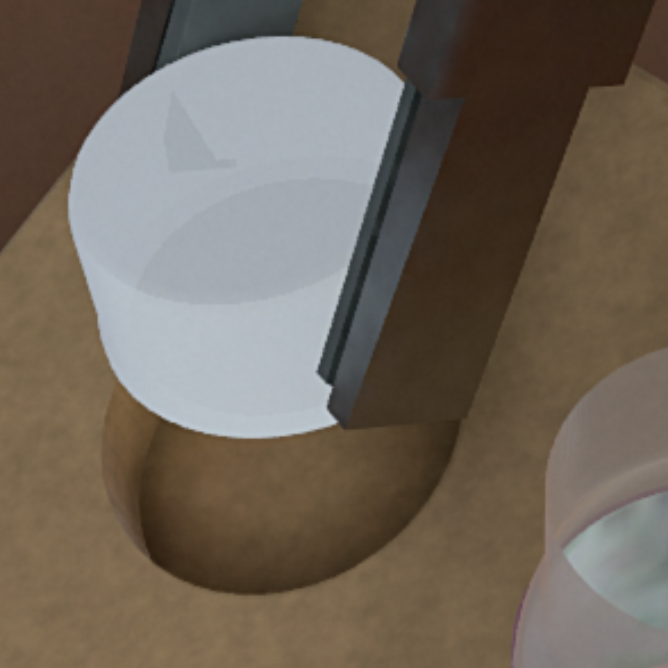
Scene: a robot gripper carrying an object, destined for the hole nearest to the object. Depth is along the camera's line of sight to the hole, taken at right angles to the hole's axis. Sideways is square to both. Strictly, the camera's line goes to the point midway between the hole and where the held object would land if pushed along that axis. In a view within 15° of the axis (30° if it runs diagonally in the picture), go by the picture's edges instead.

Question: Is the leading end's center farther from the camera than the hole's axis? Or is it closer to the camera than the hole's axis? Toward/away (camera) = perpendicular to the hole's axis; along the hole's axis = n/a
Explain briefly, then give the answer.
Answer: Leading end at [286, 295], hole at [281, 422]
Gap along the axis ≈ 10.4 mm
Pushed straight in, it lands at [317, 339]
Its miss has a component of 46.1 px farther from the camera
Scale that way ≈ 7.76 px/mm
Offset = 46.1 / 7.76 = 5.9 mm
So: Farther
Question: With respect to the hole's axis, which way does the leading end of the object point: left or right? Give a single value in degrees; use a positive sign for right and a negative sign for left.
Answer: -13
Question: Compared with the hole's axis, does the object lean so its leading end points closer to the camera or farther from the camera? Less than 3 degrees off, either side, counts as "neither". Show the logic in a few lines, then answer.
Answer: Leading end at [286, 295]
20 mm back along its center line: [247, 167]
If it were straight, that would be at [224, 208]
The difference has a component of 23.3 px farther from the camera
At about 7.84 px/mm, that's 23.3 / 7.84 = 3.0 mm
Its back end leans asin(3.0 / 20) = 9° that way, so its leading end points closer to the camera
So: Closer
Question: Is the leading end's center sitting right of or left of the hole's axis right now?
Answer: Right
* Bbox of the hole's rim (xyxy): [102, 252, 462, 594]
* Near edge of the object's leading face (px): [374, 406]
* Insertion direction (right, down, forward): [0.33, 0.43, 0.84]
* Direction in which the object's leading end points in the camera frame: [0.21, 0.64, 0.73]
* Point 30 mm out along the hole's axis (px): [188, 294]
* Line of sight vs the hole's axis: 33 degrees
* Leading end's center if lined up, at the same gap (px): [249, 378]
